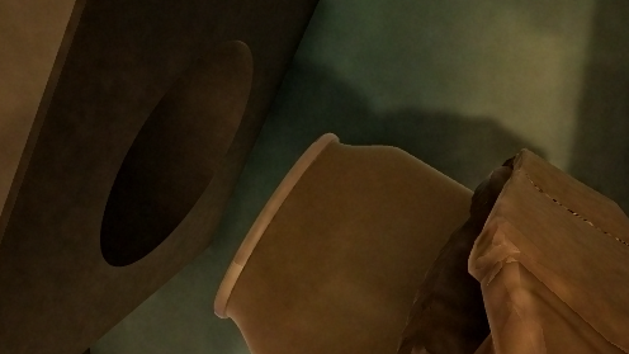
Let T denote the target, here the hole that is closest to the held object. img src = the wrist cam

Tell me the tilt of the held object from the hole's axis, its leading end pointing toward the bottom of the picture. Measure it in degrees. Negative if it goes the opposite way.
-4
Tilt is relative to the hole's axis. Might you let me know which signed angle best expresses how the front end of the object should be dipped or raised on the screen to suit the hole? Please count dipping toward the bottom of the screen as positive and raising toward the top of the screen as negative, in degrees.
+4°
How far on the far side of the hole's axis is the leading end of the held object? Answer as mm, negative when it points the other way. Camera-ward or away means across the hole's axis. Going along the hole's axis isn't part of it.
-3.3
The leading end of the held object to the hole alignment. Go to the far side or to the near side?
far side
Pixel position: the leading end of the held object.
[276, 219]
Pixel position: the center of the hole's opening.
[188, 153]
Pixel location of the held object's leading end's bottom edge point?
[217, 312]
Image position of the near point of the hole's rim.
[142, 126]
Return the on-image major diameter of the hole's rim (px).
258
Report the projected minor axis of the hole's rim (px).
86
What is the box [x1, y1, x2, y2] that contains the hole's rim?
[100, 40, 252, 266]
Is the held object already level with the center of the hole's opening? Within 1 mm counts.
no
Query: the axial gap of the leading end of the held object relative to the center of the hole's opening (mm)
29.5
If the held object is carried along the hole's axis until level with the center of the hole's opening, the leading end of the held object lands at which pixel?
[173, 169]
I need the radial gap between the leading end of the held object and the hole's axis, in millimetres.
6.4
